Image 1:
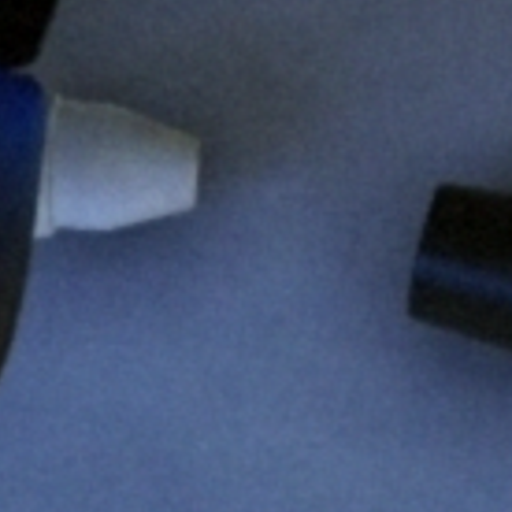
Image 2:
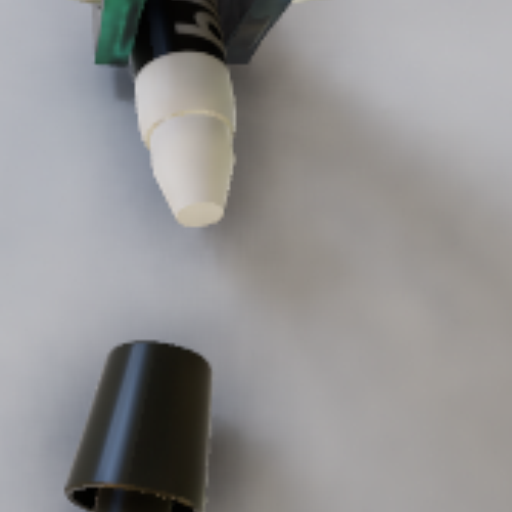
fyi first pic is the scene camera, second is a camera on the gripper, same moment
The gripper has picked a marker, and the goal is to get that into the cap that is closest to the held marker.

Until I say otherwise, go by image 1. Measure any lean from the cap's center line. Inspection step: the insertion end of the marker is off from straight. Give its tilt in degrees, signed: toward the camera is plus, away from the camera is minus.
-9°

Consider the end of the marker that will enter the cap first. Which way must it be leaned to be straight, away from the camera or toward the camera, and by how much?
Toward the camera, 9°

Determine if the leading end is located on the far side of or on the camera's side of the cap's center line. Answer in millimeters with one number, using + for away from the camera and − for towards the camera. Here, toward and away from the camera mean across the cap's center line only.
1

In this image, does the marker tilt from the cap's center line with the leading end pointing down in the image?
no

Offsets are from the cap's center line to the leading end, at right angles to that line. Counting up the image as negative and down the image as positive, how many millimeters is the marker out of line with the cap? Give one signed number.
-3 mm

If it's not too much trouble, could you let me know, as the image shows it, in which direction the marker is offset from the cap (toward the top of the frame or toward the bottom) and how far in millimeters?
Toward the top of the frame, 3 mm

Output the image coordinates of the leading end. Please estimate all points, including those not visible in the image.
[195, 173]

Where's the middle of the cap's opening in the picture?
[424, 250]

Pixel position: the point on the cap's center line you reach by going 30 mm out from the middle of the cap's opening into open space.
[172, 190]

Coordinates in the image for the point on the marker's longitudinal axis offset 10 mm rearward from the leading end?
[109, 167]

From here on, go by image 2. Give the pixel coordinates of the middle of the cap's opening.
[159, 364]

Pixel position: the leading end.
[199, 215]

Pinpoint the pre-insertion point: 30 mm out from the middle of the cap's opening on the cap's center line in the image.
[185, 204]

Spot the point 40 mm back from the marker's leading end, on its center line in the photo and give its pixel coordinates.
[175, 38]

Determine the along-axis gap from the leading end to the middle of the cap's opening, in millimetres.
28 mm

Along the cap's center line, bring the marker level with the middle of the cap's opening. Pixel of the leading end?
[177, 366]

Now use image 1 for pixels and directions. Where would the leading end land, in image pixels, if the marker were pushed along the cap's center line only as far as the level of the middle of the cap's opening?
[430, 229]
